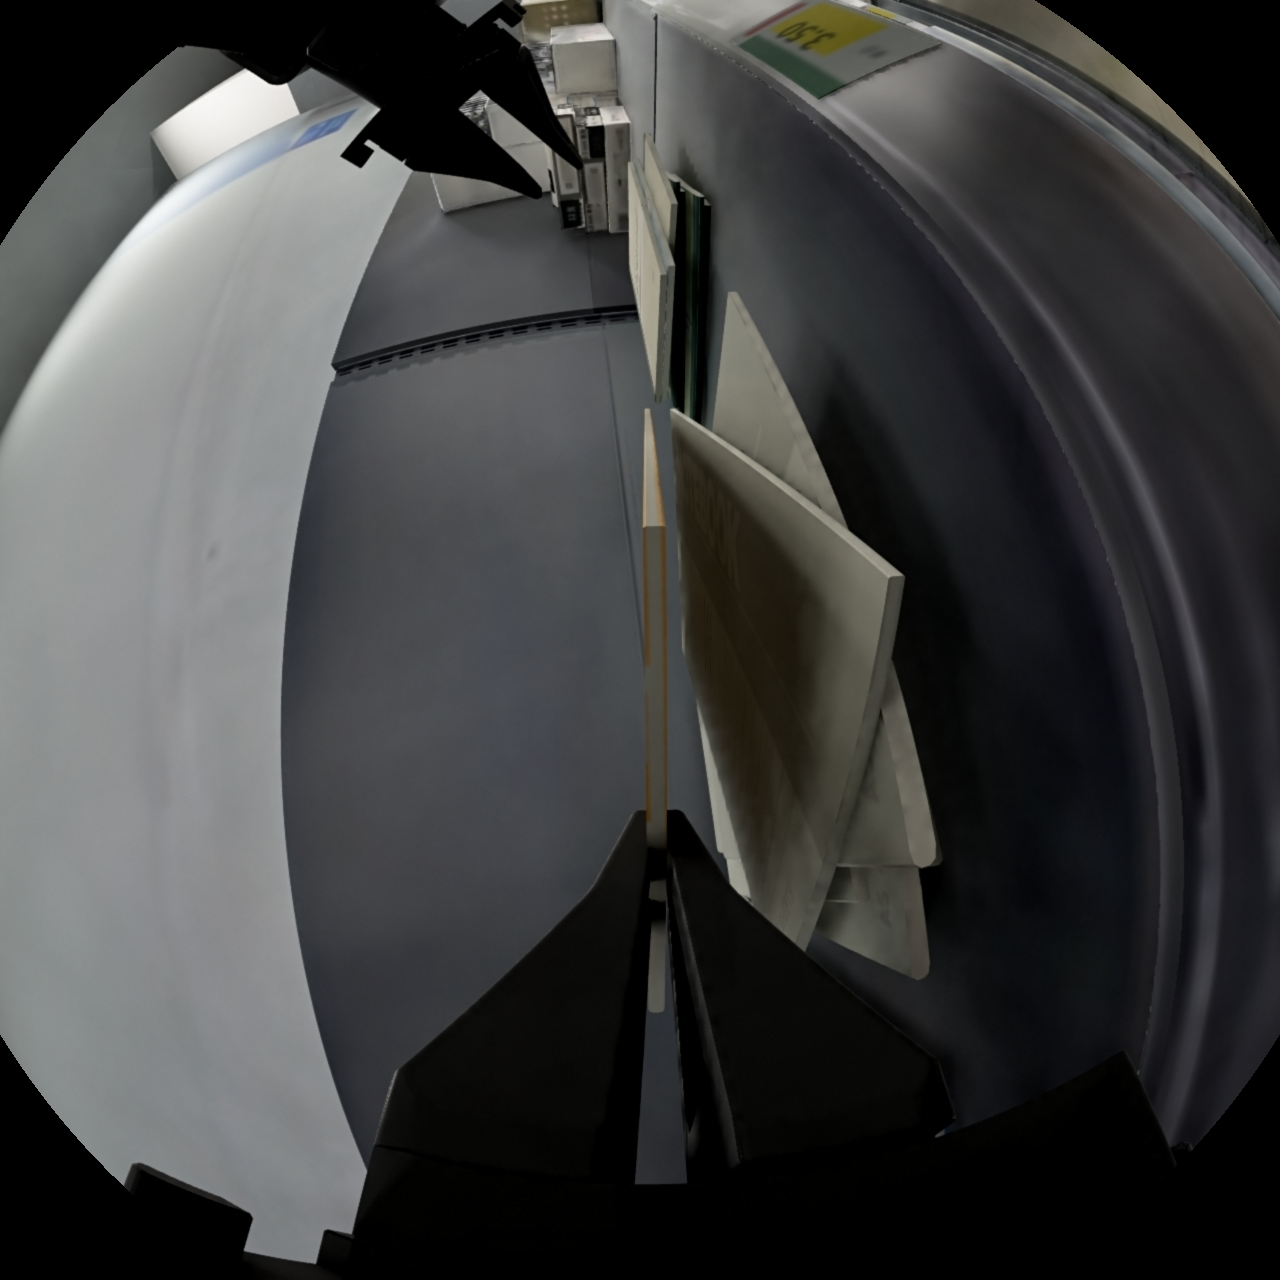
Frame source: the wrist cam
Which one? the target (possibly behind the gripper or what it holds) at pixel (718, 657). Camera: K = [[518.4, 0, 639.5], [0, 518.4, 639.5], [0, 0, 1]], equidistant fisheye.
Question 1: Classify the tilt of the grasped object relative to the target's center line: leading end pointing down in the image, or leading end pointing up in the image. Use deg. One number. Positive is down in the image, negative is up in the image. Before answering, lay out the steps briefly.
Leading end at [657, 637]
10 mm back along its center line: [628, 638]
If it were straight, that would be at [628, 640]
The difference has a component of 2.8 px up in the image
At about 2.95 px/mm, that's 2.8 / 2.95 = 0.9 mm
Its back end leans asin(0.9 / 10) = 5° that way, so its leading end points down in the image
=> 5

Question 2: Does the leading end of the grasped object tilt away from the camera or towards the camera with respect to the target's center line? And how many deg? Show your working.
If it were straight, the grasped object would be seen about 86° from end-on
It's seen about 89° from end-on
Its back end leans 89 - 86 = 3° away from the camera, so its leading end points towards the camera
=> 3° towards

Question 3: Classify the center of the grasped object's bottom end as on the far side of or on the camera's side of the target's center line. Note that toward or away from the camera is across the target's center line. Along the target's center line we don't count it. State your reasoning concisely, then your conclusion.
Leading end at [657, 637], target at [718, 657]
Gap along the axis ≈ 21.1 mm
Pushed straight on, it lands at [718, 630]
Its miss has a component of 3.4 px towards the camera
Scale that way ≈ 0.5 px/mm
Offset = 3.4 / 0.5 = 6.8 mm
=> Camera's side

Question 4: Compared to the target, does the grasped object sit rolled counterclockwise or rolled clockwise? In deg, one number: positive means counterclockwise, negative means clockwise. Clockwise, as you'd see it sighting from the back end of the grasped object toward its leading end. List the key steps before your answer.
Across its leading end, its midline runs from [653, 429] to [659, 782]
Matched to the target, that would run from [653, 430] to [659, 779]
So it's rolled about 2° counterclockwise
=> 2

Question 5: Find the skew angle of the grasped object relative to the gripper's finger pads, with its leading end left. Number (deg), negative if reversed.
-89

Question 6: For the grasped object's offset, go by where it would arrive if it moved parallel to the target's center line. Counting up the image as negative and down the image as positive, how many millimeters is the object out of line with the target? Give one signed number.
-9.5 mm

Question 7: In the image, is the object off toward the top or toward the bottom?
Top

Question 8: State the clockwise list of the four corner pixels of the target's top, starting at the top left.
[669, 438], [866, 674], [774, 996], [682, 654]

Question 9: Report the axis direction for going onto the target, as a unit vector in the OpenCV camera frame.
[0.99, -0.12, 0.03]

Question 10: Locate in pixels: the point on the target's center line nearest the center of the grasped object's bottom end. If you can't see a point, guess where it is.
[659, 664]
